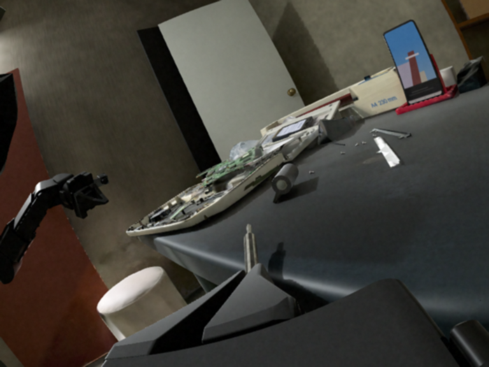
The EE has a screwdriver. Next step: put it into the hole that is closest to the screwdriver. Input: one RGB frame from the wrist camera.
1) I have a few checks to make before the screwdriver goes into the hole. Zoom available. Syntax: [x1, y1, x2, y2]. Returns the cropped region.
[200, 160, 310, 270]
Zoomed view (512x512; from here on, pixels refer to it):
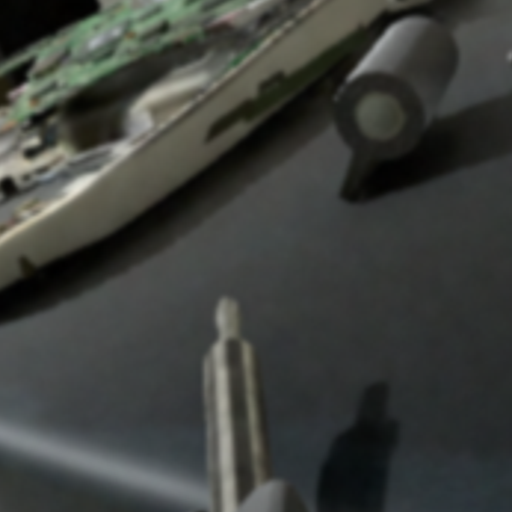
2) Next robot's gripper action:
Tilt the screwdriver's rear end 21.5 deg to the left and 3.3 deg toward the top of the picture, pivoting on its leading end. Shift the screwdriver 4 mm to the right. Then guide it straight in.
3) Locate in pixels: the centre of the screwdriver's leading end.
[227, 300]
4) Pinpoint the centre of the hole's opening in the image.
[378, 116]
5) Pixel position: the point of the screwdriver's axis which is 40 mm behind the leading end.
[242, 489]
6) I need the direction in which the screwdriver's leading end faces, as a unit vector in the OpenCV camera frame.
[-0.03, -0.38, 0.93]
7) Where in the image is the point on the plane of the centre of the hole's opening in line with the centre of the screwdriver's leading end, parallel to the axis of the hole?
[360, 116]
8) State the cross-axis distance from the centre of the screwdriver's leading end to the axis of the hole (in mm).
4 mm
